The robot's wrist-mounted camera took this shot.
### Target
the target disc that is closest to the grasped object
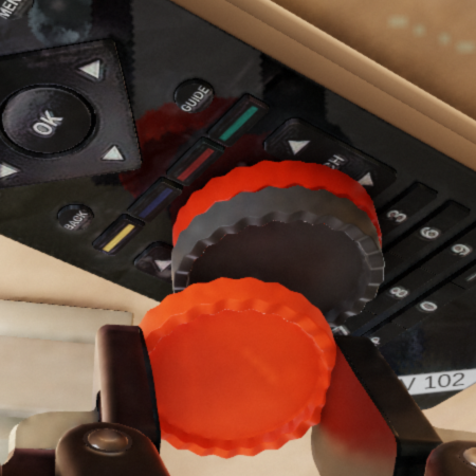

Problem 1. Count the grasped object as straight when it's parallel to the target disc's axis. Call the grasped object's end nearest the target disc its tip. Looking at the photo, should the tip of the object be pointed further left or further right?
It should be pointed further right.

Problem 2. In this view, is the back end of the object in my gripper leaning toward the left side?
No

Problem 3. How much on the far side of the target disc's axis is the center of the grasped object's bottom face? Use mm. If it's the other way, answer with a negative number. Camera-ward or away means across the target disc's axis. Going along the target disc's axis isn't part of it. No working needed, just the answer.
6.3

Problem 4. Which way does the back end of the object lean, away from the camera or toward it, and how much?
Toward the camera, 14 degrees.

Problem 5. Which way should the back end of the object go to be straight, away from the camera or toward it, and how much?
Away from the camera, 14 degrees.
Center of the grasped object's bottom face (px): (228, 357)
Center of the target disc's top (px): (277, 284)
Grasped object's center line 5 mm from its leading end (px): (232, 379)
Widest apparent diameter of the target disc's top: 213 px
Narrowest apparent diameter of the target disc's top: 128 px
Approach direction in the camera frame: [0.04, -0.76, 0.65]
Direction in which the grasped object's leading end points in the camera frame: [0.05, -0.58, 0.82]
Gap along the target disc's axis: 8.7 mm
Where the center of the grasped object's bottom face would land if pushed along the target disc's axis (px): (223, 314)
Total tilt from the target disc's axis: 14 degrees
